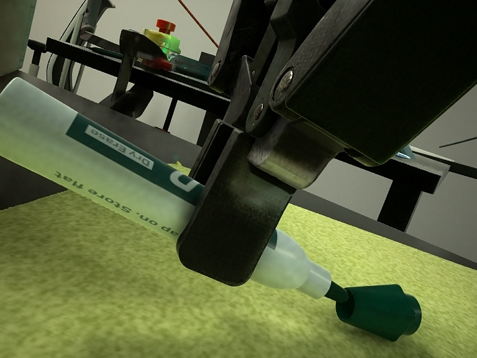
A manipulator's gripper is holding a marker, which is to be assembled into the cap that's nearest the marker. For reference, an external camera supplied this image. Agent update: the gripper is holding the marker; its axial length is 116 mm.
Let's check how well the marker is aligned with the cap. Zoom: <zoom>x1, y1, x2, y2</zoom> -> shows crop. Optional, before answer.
<zoom>250, 178, 430, 358</zoom>
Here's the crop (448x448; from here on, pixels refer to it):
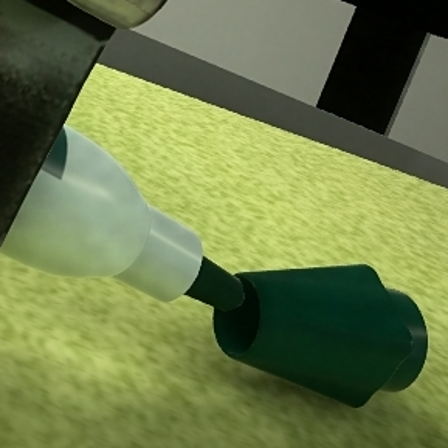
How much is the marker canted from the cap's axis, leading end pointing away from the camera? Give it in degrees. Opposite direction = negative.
8
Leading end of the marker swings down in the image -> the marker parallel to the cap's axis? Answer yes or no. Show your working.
Leading end at (239,299)
30 mm back along its center line: (67,207)
If it were straight, that would be at (36,266)
The difference has a component of 62.1 px up in the image
At about 8.26 px/mm, that's 62.1 / 8.26 = 7.5 mm
Its tail end leans asin(7.5 / 30) = 14° that way, so its leading end points down in the image
Final answer: no
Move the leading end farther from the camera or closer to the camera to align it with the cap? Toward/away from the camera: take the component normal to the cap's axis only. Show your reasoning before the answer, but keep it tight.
Leading end at (239,299), cap at (236,315)
Gap along the axis ≈ 8.0 mm
Pushed straight in, it lands at (289,308)
Its miss has a component of 52.0 px closer to the camera
Scale that way ≈ 4.42 px/mm
Offset = 52.0 / 4.42 = 11.8 mm
Final answer: farther
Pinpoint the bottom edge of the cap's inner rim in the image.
(232,354)
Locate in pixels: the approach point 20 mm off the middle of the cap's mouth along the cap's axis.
(115,295)
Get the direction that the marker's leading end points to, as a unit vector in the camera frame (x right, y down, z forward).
[0.79, 0.48, 0.38]
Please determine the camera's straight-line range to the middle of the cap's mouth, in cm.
17.0 cm
